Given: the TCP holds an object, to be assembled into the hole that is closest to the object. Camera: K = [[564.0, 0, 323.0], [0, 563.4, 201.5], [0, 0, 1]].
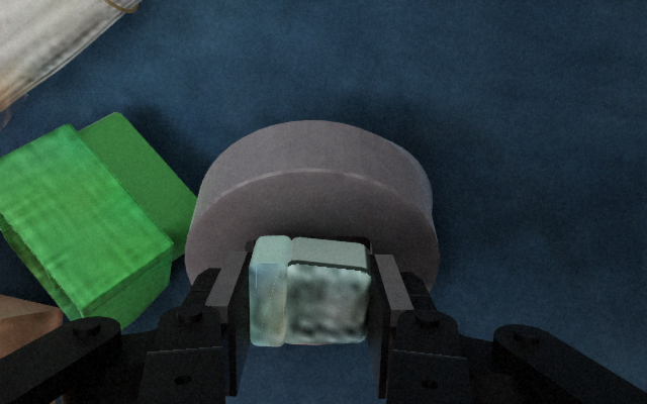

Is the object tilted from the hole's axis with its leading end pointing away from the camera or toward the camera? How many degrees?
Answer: away, 21°
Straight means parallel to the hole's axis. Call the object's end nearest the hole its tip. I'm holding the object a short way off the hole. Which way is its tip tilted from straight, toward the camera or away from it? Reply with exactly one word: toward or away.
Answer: away
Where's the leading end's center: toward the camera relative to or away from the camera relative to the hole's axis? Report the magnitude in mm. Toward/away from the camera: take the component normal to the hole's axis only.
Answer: toward, 5.9 mm
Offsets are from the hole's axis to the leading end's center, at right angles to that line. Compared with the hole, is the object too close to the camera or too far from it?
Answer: Too close
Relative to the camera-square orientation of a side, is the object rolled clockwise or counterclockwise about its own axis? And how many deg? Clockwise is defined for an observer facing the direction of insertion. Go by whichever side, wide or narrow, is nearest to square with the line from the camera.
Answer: clockwise, 1°
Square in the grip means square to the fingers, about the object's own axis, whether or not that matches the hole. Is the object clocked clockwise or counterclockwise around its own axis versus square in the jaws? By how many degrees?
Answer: clockwise, 1°
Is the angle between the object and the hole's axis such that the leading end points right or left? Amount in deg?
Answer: 0°
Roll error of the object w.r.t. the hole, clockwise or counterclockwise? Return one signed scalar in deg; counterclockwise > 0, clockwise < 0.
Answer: -8
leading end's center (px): [311, 274]
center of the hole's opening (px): [312, 270]
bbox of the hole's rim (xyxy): [244, 236, 372, 305]
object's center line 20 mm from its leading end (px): [310, 308]
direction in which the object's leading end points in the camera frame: [-0.01, -0.32, 0.95]
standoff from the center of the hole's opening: 6.8 mm
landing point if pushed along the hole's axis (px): [311, 257]
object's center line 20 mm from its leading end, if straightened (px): [310, 329]
